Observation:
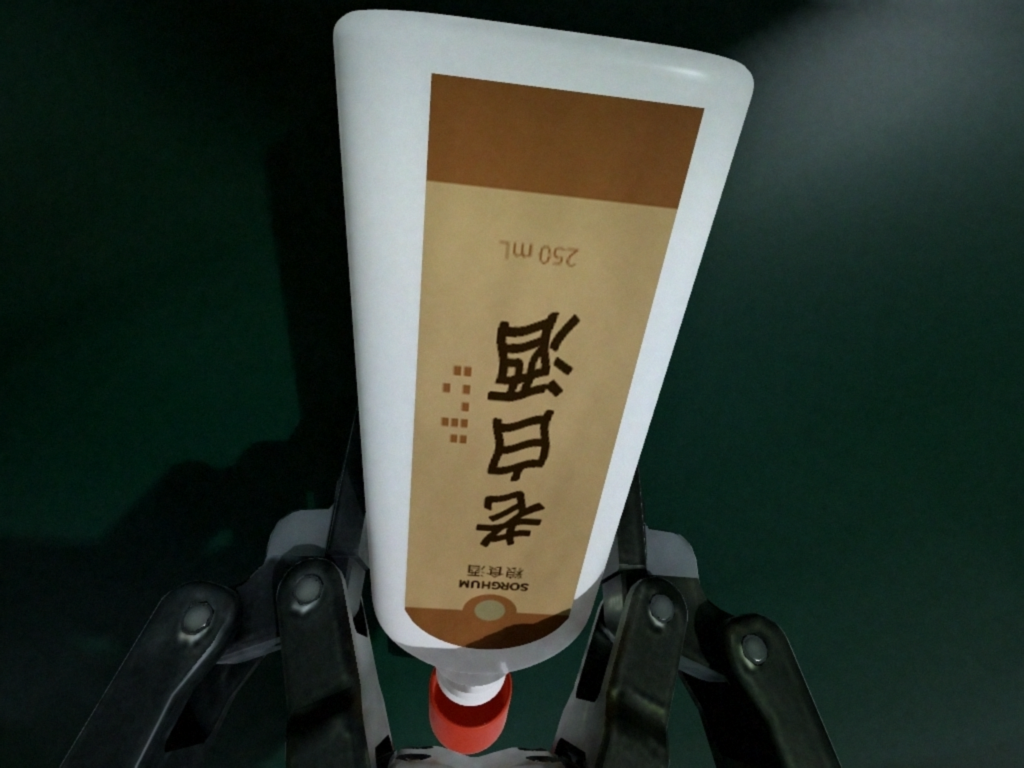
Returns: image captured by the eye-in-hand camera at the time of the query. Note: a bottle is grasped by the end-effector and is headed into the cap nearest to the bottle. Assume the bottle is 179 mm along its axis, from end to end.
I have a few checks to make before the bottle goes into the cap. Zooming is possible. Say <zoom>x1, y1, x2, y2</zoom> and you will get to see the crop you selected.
<zoom>320, 470, 610, 760</zoom>
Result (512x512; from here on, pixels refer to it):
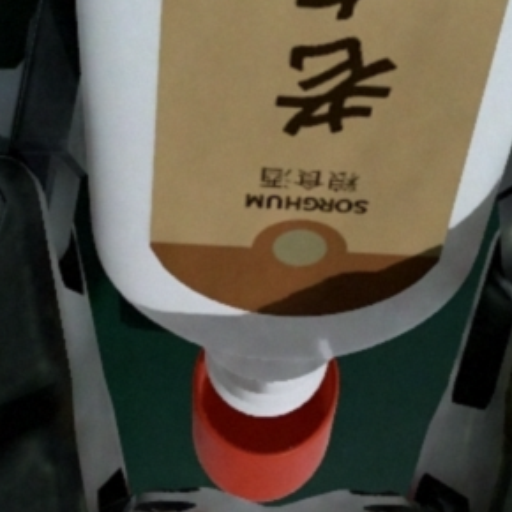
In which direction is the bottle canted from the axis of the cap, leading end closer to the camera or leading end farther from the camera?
Farther
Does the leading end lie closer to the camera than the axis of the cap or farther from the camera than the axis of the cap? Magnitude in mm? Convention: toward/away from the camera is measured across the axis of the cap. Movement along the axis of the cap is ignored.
Farther, 2.4 mm
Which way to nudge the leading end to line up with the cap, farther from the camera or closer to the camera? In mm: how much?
Closer, 2.4 mm
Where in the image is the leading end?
(266, 354)
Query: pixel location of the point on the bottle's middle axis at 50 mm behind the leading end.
(285, 192)
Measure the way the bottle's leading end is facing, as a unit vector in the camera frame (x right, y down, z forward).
[-0.11, 0.86, 0.50]
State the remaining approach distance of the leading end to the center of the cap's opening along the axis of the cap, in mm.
3.2 mm
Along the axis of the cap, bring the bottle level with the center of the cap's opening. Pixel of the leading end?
(265, 363)
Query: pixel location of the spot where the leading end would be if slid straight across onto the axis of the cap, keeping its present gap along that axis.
(268, 367)
